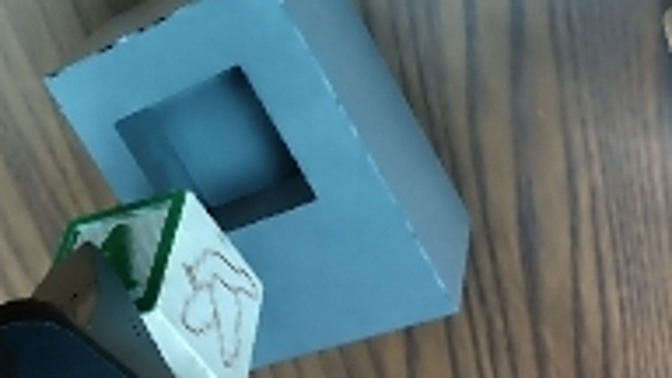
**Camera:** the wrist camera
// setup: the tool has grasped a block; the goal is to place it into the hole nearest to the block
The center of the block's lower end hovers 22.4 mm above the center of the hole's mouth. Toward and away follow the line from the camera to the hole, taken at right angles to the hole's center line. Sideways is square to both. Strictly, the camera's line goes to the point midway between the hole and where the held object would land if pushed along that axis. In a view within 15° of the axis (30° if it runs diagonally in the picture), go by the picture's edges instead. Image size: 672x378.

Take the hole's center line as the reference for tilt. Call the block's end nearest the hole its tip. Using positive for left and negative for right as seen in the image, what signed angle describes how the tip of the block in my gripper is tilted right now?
12.1°

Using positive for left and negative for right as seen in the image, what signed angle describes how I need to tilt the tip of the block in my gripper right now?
-12.1°

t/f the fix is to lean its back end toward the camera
true

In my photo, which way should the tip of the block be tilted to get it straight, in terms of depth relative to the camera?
Away from the camera

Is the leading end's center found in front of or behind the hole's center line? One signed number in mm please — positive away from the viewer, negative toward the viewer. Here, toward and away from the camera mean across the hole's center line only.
+10.4

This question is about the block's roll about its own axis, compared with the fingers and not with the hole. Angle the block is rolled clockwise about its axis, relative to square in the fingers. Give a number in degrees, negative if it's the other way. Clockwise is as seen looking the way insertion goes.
+10.8

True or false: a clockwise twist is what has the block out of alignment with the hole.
True

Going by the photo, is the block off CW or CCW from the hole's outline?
It's off 4.4° CW.

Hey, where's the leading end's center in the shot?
(166, 251)

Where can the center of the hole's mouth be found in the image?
(212, 160)

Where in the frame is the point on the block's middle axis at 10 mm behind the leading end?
(155, 289)

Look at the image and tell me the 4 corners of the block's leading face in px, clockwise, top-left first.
(67, 219), (189, 184), (265, 283), (146, 308)

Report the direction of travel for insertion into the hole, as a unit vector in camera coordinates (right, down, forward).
[0.36, -0.42, 0.83]

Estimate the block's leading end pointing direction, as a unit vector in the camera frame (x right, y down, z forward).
[0.25, -0.66, 0.71]

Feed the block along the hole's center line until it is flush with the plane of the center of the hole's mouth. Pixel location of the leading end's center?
(198, 198)

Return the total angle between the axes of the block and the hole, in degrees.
17.2
